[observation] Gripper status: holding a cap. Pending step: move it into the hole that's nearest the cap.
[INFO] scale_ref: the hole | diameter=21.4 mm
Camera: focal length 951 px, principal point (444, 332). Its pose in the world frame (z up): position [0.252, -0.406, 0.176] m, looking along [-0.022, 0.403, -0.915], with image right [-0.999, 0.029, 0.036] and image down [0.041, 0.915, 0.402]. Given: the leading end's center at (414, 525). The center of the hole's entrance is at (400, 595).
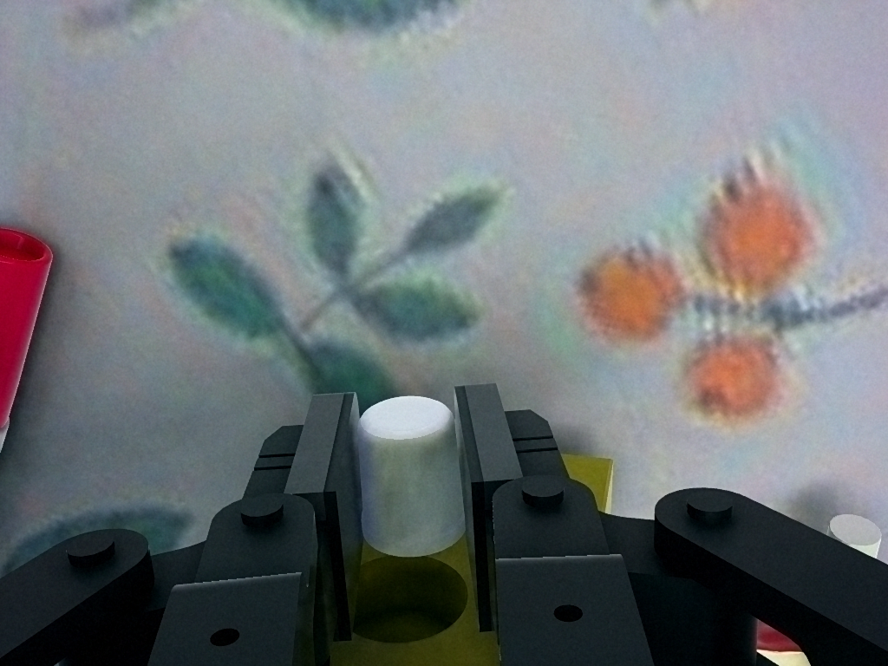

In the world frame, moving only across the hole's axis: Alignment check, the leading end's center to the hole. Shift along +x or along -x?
+x
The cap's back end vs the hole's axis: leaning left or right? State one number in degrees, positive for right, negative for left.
-2
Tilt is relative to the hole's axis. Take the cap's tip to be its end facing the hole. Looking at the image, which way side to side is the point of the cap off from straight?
Right
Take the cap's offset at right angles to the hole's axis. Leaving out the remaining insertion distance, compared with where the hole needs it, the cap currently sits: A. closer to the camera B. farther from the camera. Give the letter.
B
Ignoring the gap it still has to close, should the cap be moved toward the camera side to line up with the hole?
Yes
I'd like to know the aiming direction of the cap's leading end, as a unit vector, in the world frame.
[-0.03, 1.00, 0.01]
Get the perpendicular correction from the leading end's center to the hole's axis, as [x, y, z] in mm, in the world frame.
[2.7, 0.0, 3.3]
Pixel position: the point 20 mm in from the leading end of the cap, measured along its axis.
(405, 413)
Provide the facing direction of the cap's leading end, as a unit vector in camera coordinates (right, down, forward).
[0.06, 0.92, 0.39]
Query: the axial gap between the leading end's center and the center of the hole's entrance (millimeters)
10.9 mm
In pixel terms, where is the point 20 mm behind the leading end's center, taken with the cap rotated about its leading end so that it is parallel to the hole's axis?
(409, 414)
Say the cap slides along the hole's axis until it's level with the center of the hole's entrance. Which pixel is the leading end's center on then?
(417, 581)
